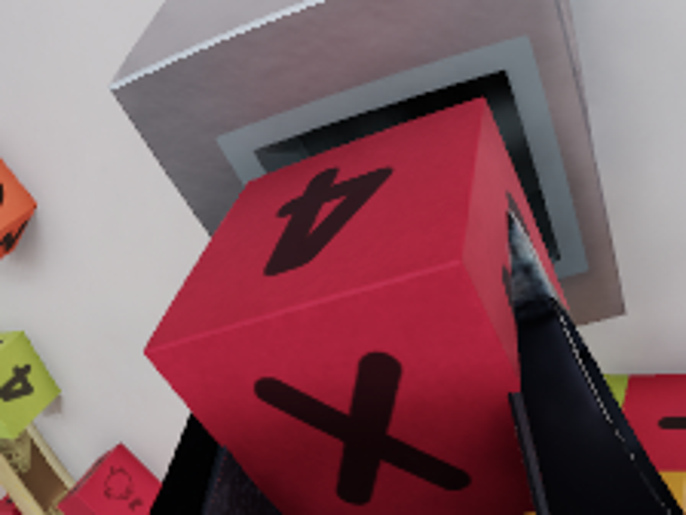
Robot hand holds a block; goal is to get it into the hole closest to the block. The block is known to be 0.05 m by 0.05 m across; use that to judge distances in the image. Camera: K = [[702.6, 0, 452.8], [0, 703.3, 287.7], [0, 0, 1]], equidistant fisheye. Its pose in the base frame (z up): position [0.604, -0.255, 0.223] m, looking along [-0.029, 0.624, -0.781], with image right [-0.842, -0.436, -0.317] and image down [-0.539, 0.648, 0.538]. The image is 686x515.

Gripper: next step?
Swing the block's rear end 9° to the right and 8° away from the viewer, pivoting on its leading end. Twist it 5° clockwise, as seen from its rear end. Shift the block 1.6 mm to the right and 1.8 mm toward the viewer. Then push it straight in.
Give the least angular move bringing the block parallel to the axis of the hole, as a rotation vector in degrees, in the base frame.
[-3, -12, -1]
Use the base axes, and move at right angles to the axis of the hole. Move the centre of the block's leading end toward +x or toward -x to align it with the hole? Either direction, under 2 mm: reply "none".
none
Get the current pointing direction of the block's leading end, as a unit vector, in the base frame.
[0.23, 0.06, -0.97]
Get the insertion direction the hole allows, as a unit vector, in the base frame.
[0.42, 0.00, -0.91]
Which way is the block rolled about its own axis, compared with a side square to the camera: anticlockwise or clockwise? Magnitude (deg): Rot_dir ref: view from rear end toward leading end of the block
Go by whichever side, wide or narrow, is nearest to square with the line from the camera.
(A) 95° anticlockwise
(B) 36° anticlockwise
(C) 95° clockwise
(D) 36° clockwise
B
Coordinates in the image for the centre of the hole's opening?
(418, 208)
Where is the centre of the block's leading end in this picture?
(412, 245)
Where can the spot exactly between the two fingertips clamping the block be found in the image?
(379, 263)
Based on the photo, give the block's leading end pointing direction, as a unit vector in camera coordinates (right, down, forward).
[0.09, -0.61, 0.79]
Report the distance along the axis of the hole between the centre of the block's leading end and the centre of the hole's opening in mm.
9.4 mm
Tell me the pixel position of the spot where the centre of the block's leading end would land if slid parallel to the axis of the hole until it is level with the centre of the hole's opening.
(411, 215)
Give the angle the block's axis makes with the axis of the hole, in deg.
12
